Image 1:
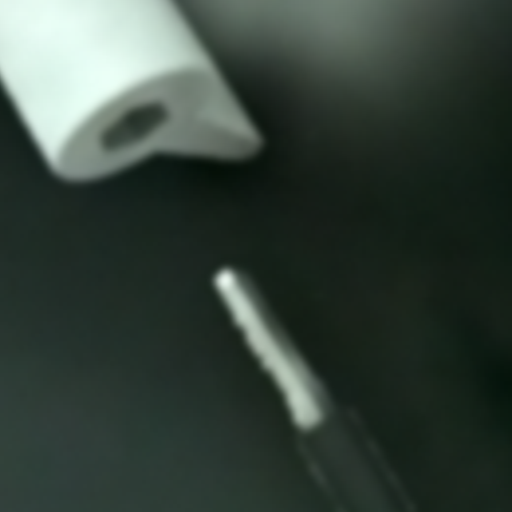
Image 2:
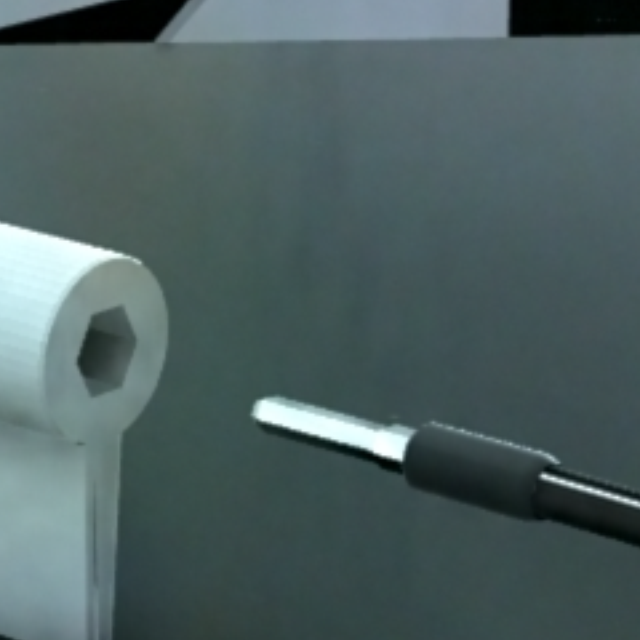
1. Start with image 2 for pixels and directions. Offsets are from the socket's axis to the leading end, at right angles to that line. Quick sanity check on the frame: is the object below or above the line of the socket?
Below

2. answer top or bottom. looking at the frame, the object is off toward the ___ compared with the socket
bottom
